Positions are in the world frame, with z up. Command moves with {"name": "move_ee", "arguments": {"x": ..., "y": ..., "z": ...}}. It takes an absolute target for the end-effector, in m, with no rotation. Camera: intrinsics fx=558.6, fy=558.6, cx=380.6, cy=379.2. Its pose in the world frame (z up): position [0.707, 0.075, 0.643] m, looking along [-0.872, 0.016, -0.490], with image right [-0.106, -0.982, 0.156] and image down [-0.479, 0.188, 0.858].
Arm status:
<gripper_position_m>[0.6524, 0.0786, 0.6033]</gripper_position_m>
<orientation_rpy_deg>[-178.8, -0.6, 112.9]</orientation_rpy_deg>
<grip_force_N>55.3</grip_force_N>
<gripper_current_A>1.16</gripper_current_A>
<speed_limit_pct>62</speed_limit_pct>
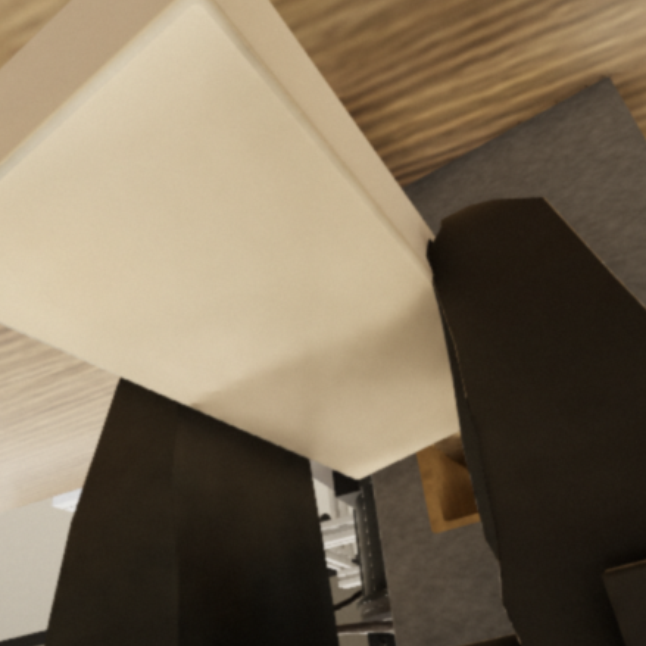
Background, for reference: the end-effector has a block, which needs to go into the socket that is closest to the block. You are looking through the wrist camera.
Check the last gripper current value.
1.16 A

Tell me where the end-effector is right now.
[0.6524, 0.0786, 0.6033]

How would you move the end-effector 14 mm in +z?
{"name": "move_ee", "arguments": {"x": 0.6524, "y": 0.0786, "z": 0.6173}}

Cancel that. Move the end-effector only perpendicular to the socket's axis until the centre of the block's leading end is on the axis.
{"name": "move_ee", "arguments": {"x": 0.6537, "y": 0.0756, "z": 0.6053}}
